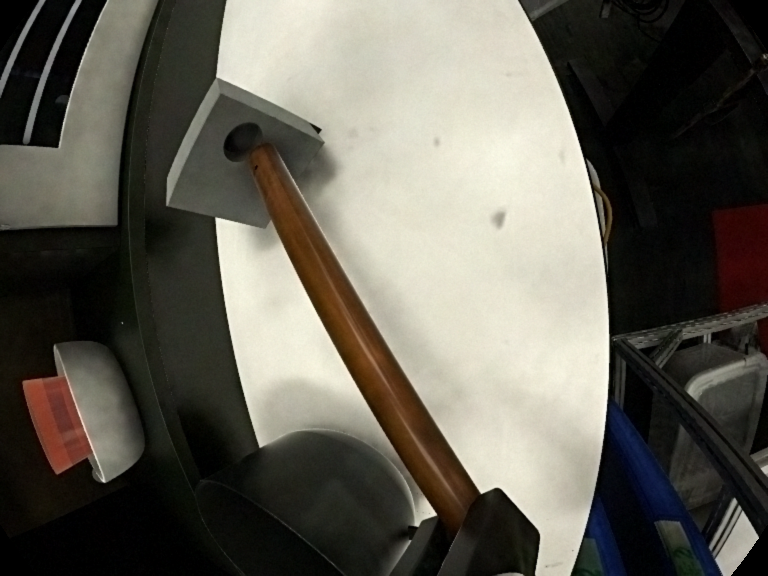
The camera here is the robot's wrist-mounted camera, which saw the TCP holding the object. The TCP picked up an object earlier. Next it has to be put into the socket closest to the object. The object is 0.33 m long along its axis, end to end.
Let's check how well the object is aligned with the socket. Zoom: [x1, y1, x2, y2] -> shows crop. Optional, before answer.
[160, 100, 310, 250]
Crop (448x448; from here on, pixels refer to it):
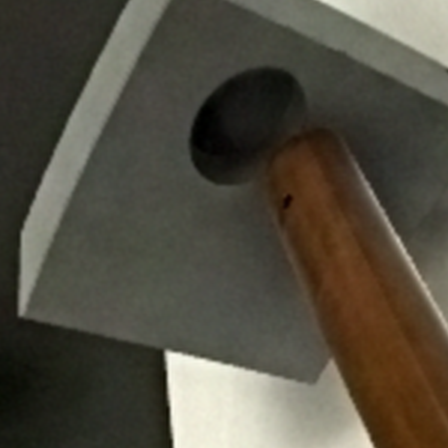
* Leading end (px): x=301, y=165
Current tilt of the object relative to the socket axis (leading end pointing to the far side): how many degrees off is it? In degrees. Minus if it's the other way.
0
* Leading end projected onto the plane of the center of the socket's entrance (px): x=299, y=161
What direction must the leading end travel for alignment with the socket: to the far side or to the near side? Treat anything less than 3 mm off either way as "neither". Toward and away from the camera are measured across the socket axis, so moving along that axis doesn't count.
Near side
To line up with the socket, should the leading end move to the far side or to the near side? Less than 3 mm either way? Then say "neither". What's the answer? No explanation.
Near side
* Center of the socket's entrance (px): x=247, y=127
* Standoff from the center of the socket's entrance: 1 mm
